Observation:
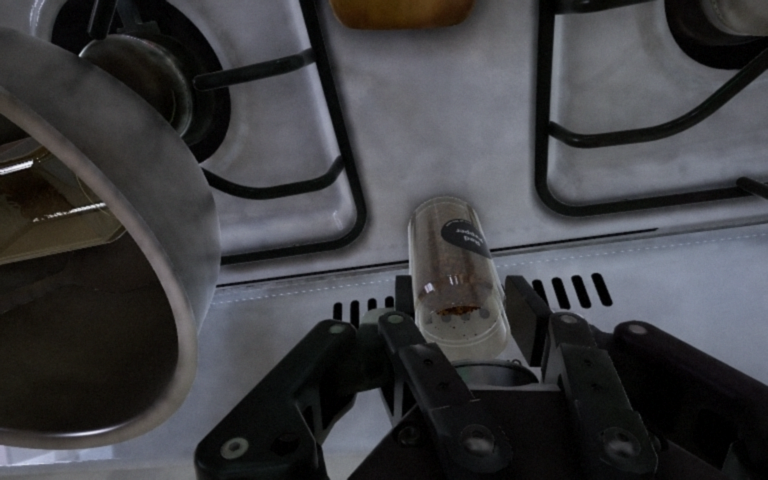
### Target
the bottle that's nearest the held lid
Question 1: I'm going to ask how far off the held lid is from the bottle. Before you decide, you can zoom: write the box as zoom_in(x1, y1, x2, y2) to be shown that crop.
zoom_in(400, 240, 640, 480)
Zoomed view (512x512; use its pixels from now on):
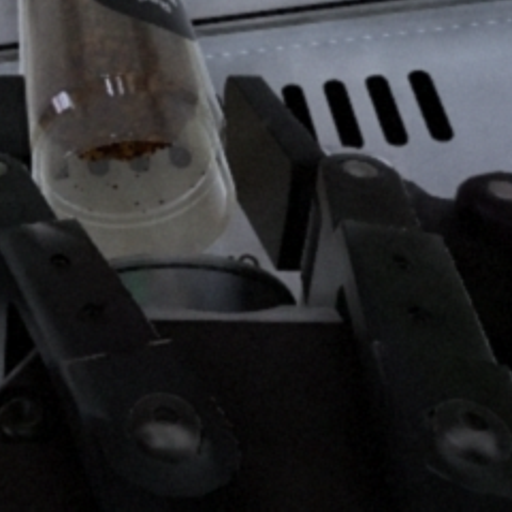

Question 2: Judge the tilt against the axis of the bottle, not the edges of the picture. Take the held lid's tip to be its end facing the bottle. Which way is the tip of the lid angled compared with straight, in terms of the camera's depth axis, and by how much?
Toward the camera, 11°

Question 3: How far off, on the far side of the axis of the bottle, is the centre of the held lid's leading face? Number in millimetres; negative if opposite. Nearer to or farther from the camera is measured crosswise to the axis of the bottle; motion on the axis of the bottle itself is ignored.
0.1

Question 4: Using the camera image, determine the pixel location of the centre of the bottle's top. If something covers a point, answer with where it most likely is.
[133, 208]

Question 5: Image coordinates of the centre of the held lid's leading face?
[153, 319]

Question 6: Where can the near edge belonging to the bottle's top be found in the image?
[120, 133]

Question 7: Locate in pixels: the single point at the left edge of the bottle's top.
[34, 221]

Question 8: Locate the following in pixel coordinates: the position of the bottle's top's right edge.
[237, 195]

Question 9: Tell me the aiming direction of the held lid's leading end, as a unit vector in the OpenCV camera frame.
[0.02, -0.69, 0.73]

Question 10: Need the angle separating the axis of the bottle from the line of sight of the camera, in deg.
47°

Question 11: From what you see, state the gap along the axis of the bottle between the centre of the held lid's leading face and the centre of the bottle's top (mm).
24.8 mm

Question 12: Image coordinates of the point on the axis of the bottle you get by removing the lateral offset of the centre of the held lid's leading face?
[153, 319]

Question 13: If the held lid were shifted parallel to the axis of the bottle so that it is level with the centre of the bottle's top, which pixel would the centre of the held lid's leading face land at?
[134, 209]
